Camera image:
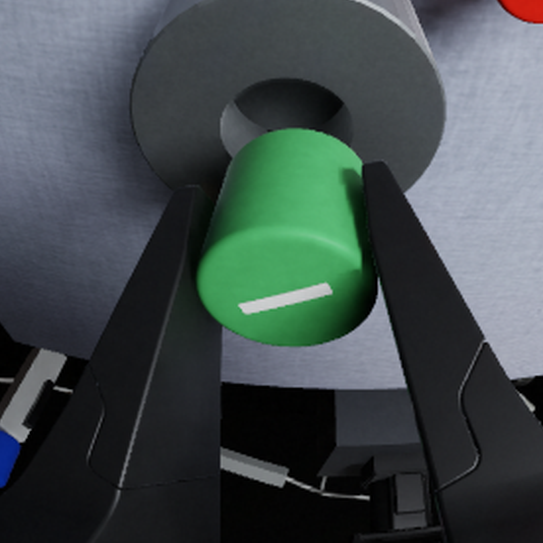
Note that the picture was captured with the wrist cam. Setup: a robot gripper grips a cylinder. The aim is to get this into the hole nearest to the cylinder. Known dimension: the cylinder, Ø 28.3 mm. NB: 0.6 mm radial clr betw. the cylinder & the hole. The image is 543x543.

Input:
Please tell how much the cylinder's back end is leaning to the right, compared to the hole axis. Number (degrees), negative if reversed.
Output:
-3
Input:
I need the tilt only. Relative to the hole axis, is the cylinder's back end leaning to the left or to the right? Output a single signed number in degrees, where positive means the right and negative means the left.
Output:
-3
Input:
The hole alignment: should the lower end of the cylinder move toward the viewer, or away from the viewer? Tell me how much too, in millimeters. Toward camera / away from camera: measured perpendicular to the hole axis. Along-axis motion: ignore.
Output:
0.6 mm toward
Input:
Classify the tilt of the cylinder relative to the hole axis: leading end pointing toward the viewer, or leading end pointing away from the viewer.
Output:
Away
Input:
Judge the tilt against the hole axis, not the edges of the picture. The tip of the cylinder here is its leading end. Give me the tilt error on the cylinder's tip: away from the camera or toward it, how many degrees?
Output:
Away from the camera, 9°
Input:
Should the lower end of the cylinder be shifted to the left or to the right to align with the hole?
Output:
Left
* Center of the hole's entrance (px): (286, 133)
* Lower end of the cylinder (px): (297, 187)
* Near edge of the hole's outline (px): (287, 77)
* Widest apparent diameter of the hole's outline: 134 px
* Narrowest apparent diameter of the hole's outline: 102 px
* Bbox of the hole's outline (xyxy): [220, 78, 353, 180]
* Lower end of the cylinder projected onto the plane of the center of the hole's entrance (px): (298, 135)
